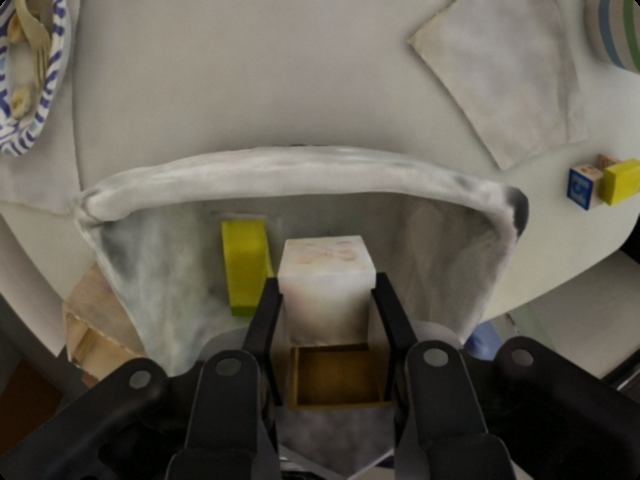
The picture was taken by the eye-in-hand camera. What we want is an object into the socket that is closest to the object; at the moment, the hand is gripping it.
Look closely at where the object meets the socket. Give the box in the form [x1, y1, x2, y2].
[190, 180, 470, 460]
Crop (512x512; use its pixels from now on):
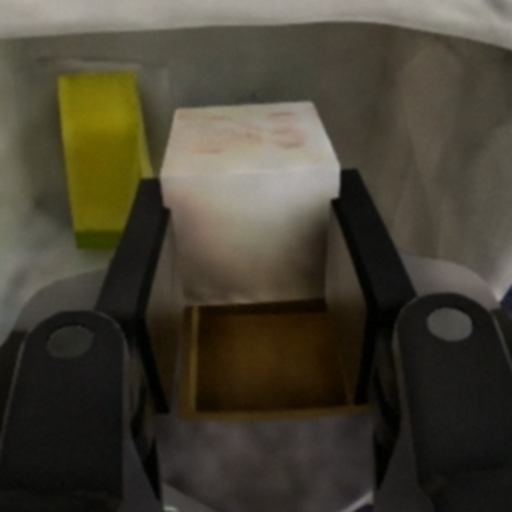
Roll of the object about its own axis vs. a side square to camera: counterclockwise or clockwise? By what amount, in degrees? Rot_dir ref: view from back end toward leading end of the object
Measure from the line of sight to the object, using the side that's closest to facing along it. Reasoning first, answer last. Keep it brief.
Across its leading end, its midline runs from (184, 260) to (320, 252)
Square to the camera, that would run from (184, 259) to (321, 252)
So it's rolled about 1° counterclockwise
So: counterclockwise, 1 deg
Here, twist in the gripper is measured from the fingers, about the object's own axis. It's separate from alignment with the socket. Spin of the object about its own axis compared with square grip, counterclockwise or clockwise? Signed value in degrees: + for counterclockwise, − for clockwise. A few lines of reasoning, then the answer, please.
Across its leading end, its midline runs from (184, 260) to (320, 252)
Square in the fingers, that would run from (184, 259) to (320, 252)
So it's rolled about 0°
So: 0
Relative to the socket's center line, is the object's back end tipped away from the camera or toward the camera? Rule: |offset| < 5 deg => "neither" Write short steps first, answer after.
If it were straight, the object would be seen about 40° from end-on
It's seen about 51° from end-on
Its back end leans 51 - 40 = 11° away from the camera, so its leading end points toward the camera
So: away
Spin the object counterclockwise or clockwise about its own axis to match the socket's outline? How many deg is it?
0 deg
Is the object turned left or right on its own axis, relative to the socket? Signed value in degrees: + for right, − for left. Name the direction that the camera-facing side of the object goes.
0
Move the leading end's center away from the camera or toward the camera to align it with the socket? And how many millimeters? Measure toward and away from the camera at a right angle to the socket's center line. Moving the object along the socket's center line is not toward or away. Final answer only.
toward, 11.9 mm
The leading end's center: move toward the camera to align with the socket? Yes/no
yes
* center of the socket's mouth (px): (274, 336)
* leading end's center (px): (252, 257)
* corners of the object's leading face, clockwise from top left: (188, 221), (311, 214), (332, 298), (179, 307)
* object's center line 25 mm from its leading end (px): (247, 149)
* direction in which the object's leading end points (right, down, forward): [0.05, 0.93, 0.37]
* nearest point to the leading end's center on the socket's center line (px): (277, 305)
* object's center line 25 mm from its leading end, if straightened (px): (256, 163)
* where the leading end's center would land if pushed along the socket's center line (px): (251, 290)
